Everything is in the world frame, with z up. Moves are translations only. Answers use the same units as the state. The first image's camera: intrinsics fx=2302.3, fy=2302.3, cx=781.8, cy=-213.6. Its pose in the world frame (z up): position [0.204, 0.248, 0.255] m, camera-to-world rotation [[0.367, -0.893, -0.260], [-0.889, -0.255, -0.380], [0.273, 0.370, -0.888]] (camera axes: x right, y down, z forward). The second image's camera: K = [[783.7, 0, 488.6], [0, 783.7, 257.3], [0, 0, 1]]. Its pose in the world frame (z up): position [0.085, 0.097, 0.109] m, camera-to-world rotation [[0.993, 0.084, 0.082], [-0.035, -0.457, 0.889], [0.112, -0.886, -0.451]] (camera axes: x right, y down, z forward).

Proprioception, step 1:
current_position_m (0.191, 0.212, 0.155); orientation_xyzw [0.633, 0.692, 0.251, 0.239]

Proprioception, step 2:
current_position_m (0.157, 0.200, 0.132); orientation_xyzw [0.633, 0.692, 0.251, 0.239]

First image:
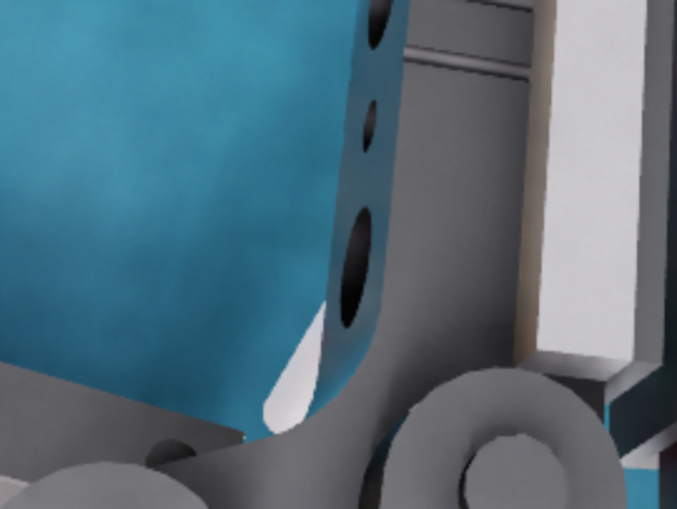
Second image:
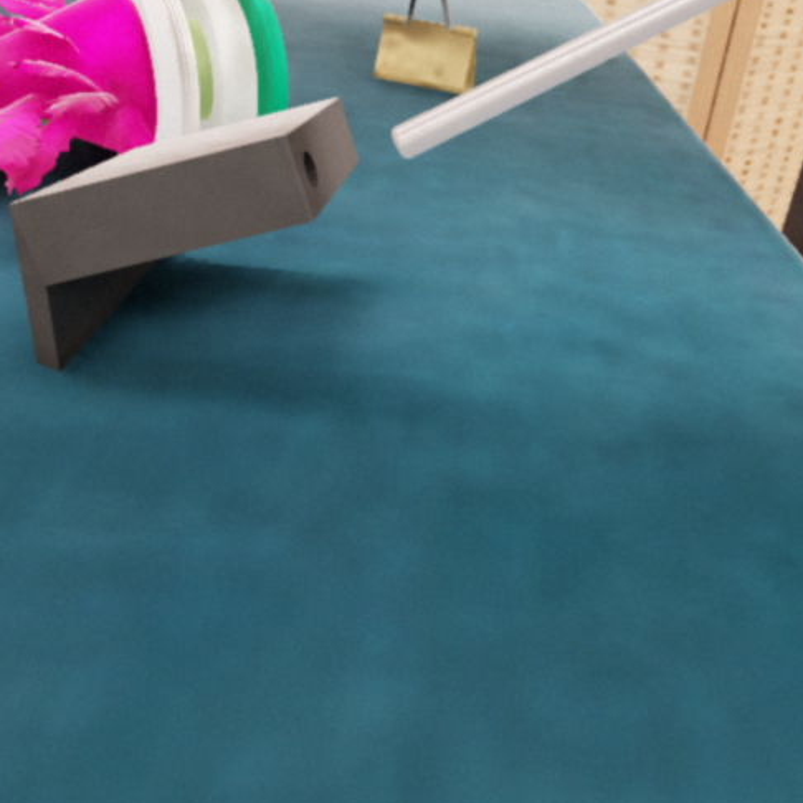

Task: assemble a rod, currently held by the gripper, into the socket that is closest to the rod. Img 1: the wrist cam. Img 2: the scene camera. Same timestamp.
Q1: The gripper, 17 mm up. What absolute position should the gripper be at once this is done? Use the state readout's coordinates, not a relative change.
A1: (0.157, 0.200, 0.149)

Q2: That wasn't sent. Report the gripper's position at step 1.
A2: (0.191, 0.212, 0.155)

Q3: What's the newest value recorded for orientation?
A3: [0.633, 0.692, 0.251, 0.239]
